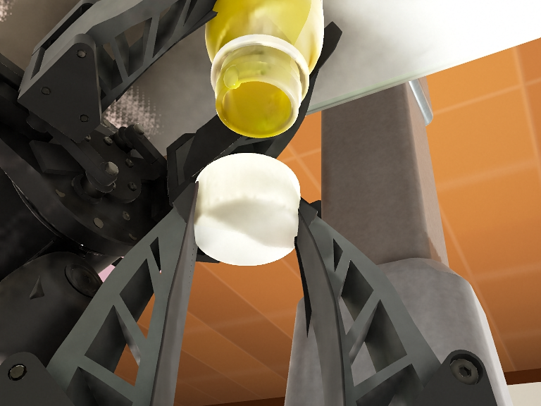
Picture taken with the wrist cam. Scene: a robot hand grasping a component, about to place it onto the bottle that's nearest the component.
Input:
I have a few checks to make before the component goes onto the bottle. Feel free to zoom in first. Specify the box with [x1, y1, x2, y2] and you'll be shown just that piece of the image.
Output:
[60, 10, 330, 280]
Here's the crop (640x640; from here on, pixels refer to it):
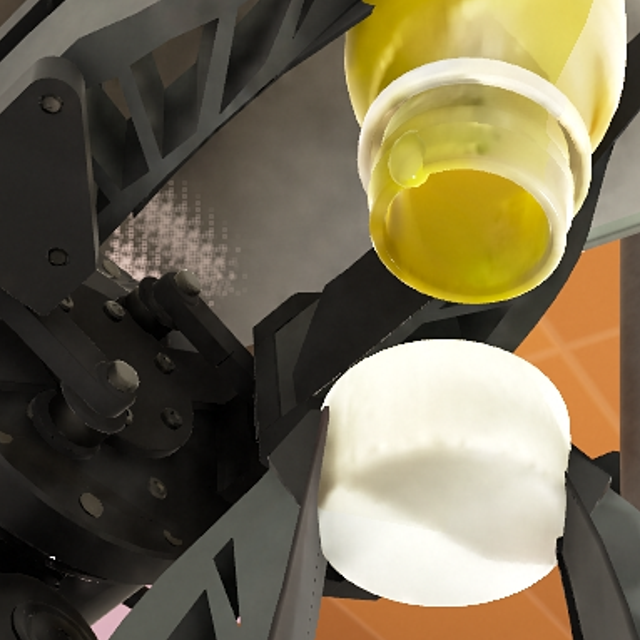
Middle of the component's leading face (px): [444, 430]
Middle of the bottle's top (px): [462, 235]
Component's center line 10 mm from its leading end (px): [444, 490]
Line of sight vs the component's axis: 46°
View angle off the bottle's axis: 43°
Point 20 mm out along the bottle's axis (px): [450, 350]
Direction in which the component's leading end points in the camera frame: [-0.03, -0.73, 0.68]
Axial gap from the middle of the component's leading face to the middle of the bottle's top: 23.7 mm
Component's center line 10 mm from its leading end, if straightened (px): [437, 495]
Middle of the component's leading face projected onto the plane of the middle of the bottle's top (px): [458, 295]
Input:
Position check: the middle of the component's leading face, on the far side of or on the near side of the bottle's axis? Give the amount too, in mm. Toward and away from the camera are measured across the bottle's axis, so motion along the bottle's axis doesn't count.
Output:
Far side, 11.1 mm
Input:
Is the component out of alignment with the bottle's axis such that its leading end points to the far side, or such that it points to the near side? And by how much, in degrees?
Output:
Far side, 6°
